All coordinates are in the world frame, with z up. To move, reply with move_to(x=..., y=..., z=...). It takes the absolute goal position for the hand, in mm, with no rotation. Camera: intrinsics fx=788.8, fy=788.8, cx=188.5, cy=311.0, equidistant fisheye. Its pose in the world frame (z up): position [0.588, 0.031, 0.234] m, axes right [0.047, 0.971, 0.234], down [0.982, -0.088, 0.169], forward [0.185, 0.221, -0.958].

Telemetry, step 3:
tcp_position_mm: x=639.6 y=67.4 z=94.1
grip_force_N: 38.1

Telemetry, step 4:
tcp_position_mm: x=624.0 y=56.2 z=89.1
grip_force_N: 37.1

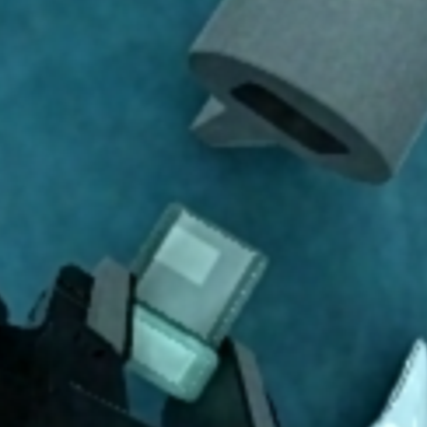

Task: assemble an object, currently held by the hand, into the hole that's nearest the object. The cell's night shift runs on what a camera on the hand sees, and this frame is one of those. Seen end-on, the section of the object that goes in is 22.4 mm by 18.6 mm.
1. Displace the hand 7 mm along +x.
move_to(x=631.0, y=56.2, z=89.1)

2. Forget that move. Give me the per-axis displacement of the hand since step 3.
x=-15.6 y=-11.2 z=-5.0
